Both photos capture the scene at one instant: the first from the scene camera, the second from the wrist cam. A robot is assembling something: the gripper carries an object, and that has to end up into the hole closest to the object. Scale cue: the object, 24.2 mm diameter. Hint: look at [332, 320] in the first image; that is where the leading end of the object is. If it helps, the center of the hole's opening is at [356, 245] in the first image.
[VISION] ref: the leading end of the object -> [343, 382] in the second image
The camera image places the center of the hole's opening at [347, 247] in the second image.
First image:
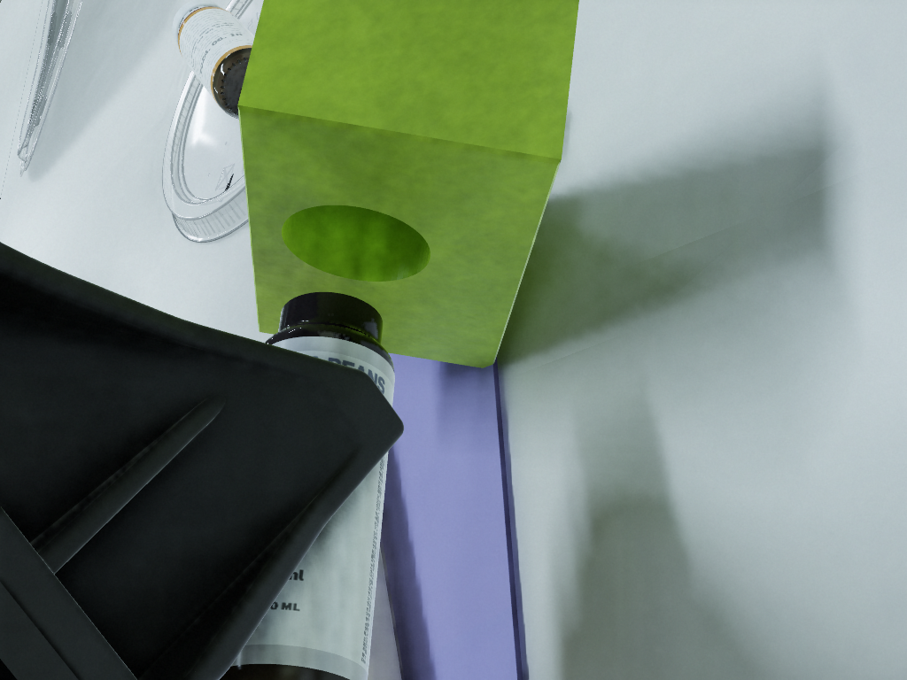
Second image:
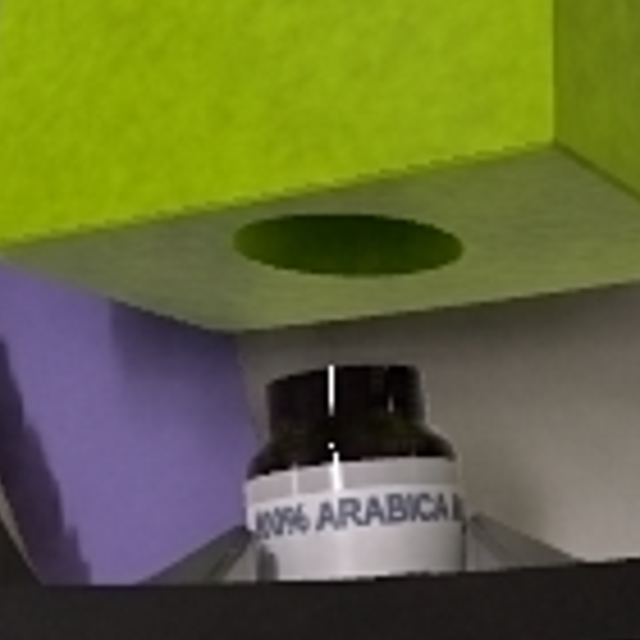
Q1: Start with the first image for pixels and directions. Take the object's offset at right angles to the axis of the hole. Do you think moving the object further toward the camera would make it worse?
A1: Yes

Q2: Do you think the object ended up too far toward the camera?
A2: Yes

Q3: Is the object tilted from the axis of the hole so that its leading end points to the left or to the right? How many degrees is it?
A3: 3 degrees left

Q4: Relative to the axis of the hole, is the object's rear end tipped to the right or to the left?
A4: Right

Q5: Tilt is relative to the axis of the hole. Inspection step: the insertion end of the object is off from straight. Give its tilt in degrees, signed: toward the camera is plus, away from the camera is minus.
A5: -7°

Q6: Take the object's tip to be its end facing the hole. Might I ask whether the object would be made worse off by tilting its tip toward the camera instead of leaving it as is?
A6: No
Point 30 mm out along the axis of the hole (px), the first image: [328, 393]
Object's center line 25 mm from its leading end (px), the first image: [316, 445]
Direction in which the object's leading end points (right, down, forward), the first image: [0.05, -0.85, 0.53]
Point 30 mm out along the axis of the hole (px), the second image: [336, 500]
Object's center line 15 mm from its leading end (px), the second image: [356, 512]
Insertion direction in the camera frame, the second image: [0.05, -0.91, 0.40]
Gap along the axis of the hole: 16.6 mm
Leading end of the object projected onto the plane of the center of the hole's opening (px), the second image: [349, 242]
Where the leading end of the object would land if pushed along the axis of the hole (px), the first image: [347, 239]
